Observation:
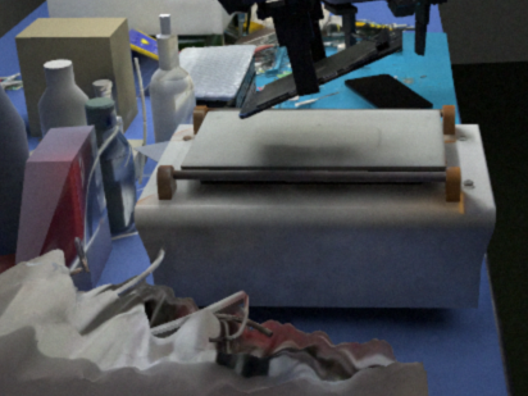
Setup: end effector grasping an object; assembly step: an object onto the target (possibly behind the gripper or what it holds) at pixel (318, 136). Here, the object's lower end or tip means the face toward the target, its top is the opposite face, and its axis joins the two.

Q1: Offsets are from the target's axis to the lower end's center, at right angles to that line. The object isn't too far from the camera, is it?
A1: No, it isn't.
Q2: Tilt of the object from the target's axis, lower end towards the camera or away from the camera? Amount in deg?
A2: 6° towards
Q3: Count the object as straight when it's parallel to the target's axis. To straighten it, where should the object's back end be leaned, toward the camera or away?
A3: It should be leaned toward the camera.
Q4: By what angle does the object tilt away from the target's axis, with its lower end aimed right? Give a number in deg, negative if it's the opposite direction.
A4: 24
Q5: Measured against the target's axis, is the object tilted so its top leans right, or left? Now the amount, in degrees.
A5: 24° left
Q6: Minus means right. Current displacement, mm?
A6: -4.6 mm
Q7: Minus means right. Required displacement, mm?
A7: 4.6 mm
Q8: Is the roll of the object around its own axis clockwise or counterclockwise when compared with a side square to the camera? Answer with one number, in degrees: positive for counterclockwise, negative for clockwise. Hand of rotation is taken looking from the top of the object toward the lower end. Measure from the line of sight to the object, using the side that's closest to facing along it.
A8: -11
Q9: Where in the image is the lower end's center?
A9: (322, 75)
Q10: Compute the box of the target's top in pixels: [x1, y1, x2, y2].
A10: [179, 109, 448, 166]
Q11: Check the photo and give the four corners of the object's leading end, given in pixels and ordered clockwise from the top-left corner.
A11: (250, 99), (403, 30), (403, 49), (238, 122)
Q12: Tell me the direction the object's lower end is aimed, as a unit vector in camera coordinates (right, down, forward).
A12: [0.43, 0.85, 0.30]
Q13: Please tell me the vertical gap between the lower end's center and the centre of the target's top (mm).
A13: 52.8
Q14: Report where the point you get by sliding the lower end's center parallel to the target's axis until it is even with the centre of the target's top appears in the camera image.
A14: (324, 141)
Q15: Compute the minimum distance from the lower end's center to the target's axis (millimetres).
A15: 12.0
